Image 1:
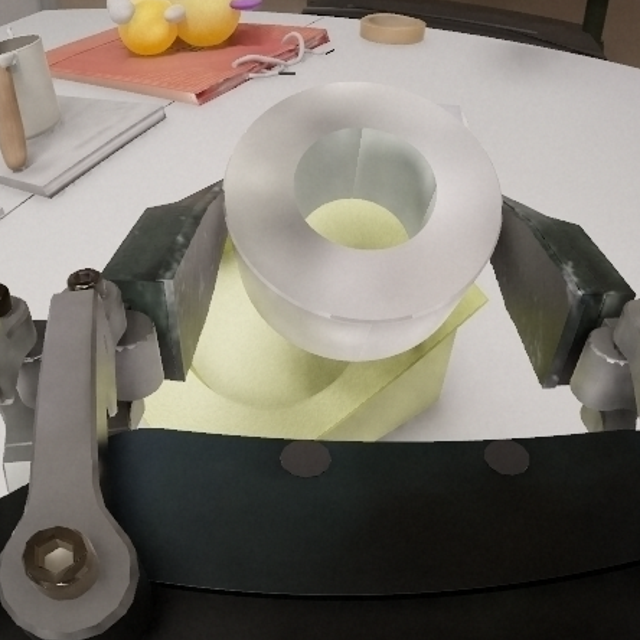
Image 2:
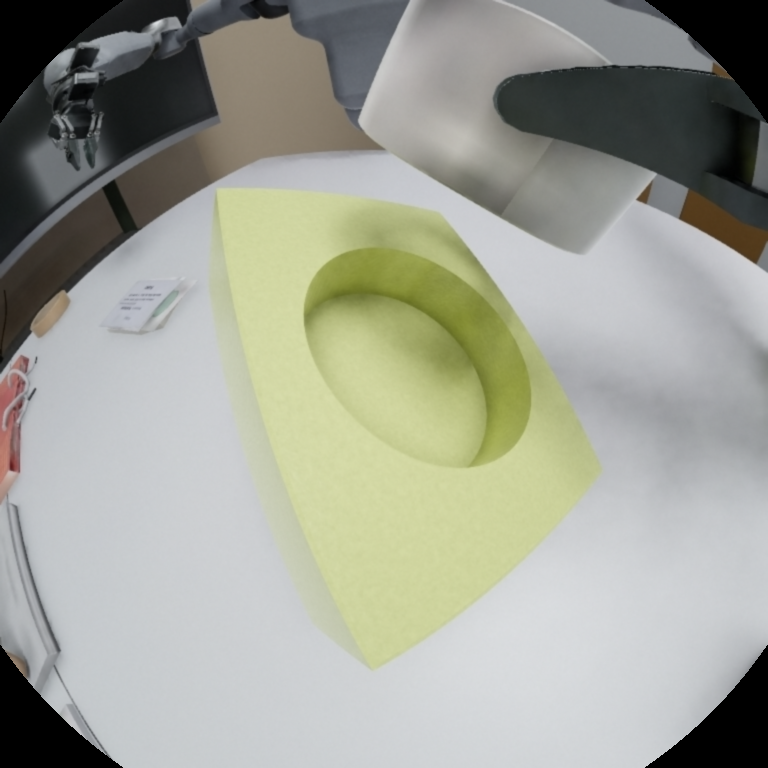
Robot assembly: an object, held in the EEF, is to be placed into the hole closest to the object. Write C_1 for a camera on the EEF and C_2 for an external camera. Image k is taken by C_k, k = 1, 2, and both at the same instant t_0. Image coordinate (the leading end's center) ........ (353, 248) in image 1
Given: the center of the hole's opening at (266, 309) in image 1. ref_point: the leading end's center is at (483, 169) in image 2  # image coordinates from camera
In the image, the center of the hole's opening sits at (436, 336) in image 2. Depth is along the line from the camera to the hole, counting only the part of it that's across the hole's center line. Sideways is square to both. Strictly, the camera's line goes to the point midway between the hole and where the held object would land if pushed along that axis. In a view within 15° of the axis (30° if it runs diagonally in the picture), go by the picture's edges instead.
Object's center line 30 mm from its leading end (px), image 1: (364, 190)
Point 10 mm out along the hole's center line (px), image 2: (459, 310)
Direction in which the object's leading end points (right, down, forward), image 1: [-0.03, 0.47, 0.88]
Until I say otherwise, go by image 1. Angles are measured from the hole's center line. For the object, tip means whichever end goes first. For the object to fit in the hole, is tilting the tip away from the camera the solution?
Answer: Yes
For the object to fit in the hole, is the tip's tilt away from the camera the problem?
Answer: No
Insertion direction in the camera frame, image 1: [-0.04, 0.40, 0.92]
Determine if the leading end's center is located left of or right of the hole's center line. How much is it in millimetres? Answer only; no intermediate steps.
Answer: Right, 25 mm
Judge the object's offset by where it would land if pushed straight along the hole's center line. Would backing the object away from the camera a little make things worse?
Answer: Yes
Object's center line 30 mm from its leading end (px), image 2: (545, 71)
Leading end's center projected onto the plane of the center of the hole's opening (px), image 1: (344, 285)
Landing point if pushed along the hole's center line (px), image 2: (416, 264)
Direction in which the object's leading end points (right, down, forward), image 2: [-0.34, 0.50, 0.79]
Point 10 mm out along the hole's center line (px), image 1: (264, 301)
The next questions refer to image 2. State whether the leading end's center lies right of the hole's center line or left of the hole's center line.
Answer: Left
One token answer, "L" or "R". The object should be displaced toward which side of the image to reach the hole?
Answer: R
